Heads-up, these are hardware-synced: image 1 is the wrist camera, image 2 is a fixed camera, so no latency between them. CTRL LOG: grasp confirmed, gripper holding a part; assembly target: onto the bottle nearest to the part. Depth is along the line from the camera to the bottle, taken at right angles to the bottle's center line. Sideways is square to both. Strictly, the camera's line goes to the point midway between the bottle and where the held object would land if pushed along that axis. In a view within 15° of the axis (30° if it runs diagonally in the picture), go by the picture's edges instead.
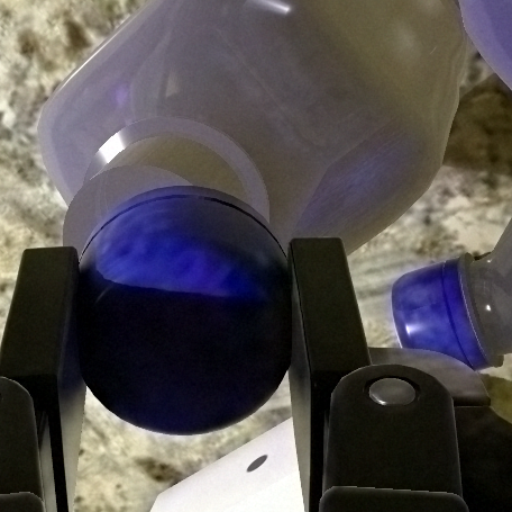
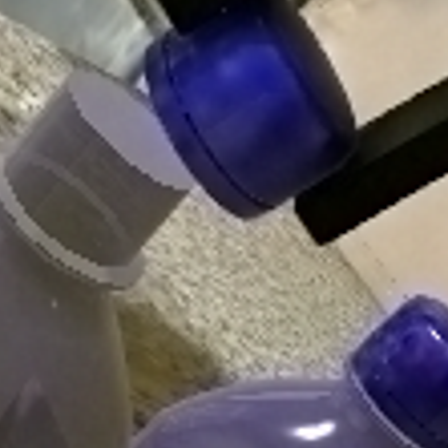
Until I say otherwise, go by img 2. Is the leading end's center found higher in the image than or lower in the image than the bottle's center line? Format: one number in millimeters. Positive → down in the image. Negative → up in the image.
8.3
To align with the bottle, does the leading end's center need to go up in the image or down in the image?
up
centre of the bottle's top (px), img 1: (142, 247)
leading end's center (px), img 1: (182, 283)
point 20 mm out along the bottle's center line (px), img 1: (102, 298)
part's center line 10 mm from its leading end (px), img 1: (182, 317)
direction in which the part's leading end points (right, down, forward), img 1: [0.09, -0.51, 0.86]
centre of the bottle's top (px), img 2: (133, 128)
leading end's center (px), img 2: (205, 129)
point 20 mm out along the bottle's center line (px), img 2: (223, 28)
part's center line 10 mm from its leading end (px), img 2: (261, 94)
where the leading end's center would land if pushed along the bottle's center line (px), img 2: (171, 167)
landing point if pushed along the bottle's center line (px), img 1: (195, 263)
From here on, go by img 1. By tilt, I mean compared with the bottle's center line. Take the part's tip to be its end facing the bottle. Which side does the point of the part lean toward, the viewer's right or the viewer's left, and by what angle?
The viewer's left, 14°
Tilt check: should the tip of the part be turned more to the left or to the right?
right
